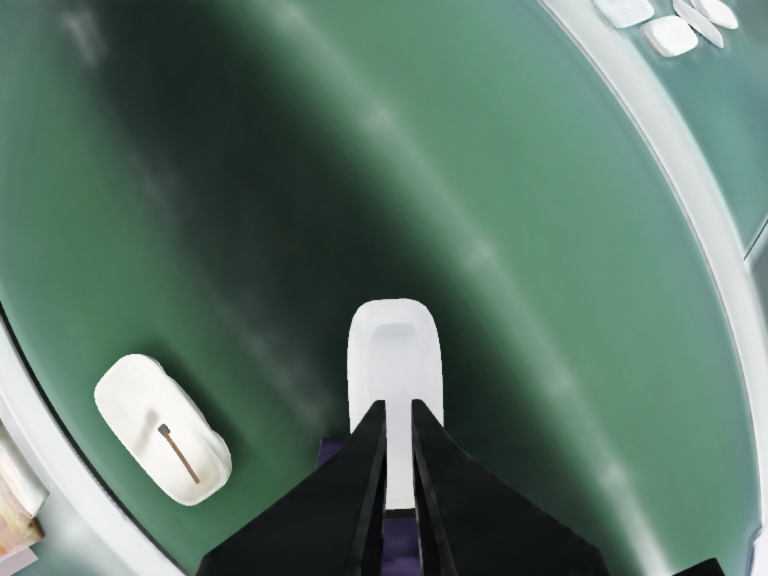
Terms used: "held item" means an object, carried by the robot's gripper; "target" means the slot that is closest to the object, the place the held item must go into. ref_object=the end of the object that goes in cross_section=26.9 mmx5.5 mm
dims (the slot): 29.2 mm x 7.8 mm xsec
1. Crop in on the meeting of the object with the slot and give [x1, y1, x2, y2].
[220, 230, 540, 550]
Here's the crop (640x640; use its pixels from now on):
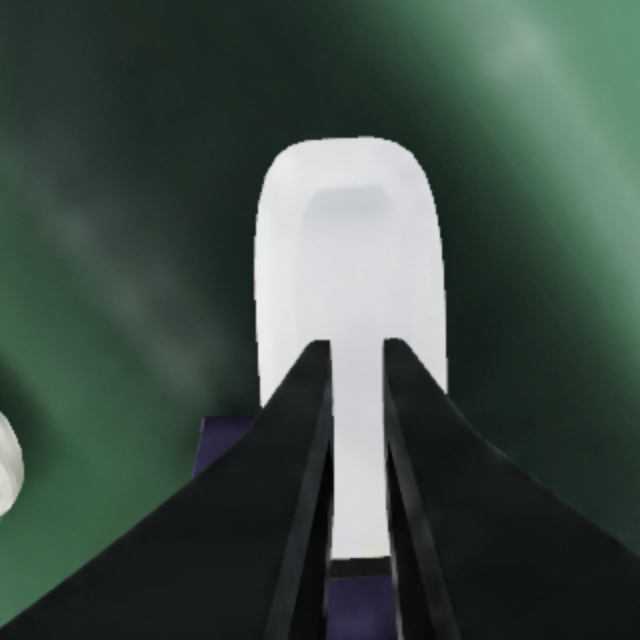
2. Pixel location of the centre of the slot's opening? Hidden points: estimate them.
(361, 563)
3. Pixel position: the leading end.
(358, 555)
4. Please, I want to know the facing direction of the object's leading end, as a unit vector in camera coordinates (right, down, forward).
[0.03, 1.00, -0.05]
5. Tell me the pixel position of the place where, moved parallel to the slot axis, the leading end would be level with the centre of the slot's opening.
(358, 573)
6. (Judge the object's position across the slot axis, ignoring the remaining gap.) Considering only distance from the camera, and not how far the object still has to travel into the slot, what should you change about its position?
Move it farther from the camera
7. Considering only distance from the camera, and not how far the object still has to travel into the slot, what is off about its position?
It is too close to the camera
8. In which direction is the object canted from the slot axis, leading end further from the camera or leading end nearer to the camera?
nearer
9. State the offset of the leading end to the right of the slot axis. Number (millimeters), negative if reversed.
-0.5
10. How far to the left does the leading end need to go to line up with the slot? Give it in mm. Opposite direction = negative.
-0.5
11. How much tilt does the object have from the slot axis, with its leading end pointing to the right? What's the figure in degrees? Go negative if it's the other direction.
1
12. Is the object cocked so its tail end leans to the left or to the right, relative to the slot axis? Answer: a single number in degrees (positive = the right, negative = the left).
-1
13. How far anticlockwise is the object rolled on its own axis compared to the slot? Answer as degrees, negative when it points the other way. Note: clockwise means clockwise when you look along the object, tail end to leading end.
-5
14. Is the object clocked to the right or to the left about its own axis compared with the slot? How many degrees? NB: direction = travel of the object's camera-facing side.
5 deg left
